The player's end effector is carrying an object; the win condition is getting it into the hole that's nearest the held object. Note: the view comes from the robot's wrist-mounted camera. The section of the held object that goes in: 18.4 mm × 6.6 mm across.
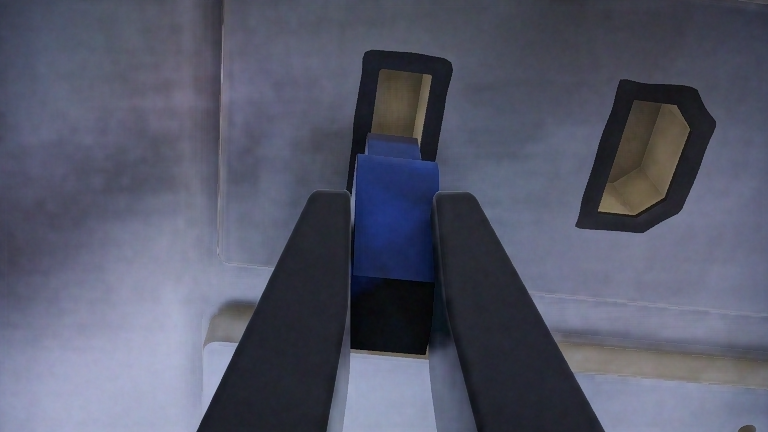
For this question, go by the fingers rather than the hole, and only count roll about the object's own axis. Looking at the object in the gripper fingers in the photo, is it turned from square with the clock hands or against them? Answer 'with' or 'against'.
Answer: with
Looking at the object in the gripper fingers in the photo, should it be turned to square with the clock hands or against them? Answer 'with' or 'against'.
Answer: against
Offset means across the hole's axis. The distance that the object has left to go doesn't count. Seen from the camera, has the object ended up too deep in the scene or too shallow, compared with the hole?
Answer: Too deep
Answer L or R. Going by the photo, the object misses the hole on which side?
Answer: L
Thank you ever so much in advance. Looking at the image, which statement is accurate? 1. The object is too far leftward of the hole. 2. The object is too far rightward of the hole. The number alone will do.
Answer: 1
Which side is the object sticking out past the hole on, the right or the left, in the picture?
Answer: left
